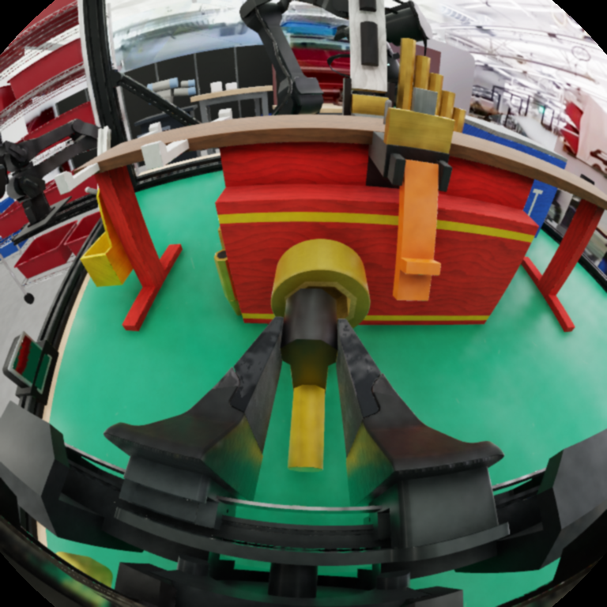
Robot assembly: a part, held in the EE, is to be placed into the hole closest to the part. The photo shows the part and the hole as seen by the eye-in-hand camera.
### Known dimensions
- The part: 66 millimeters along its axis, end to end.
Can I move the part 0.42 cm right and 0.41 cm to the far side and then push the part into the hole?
Yes. It's already straight, so go ahead.
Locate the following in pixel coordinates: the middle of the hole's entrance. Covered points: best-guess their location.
(320, 307)
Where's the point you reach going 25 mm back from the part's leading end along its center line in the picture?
(309, 351)
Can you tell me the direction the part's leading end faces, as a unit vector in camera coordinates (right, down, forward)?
[0.05, -0.72, 0.69]
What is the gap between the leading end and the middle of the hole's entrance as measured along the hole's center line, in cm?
0.27
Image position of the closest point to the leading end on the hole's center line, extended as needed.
(320, 312)
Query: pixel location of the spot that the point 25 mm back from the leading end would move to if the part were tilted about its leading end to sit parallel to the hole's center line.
(310, 352)
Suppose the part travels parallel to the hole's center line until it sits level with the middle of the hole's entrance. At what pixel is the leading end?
(311, 301)
